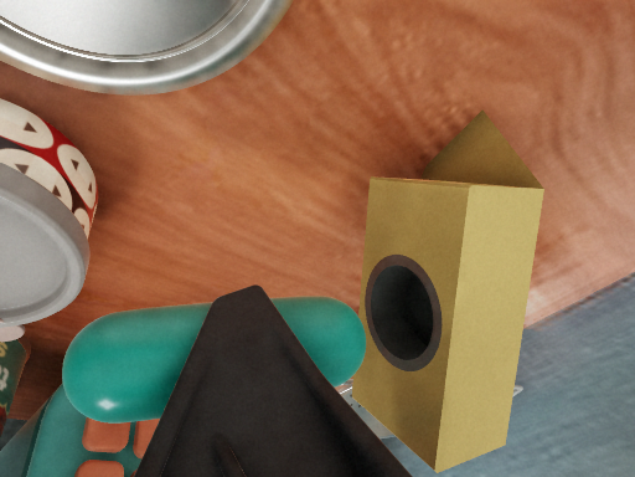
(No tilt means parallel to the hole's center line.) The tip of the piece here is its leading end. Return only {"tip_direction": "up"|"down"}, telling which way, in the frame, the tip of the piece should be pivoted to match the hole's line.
{"tip_direction": "up"}
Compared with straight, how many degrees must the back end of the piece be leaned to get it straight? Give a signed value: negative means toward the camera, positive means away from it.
-8°
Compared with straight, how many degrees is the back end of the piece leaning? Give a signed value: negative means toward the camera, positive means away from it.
+8°
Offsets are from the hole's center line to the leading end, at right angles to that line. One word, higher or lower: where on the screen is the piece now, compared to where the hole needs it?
lower
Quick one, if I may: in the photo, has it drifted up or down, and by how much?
Down, 5.2 mm
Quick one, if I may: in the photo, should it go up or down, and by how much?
Up, 5.2 mm
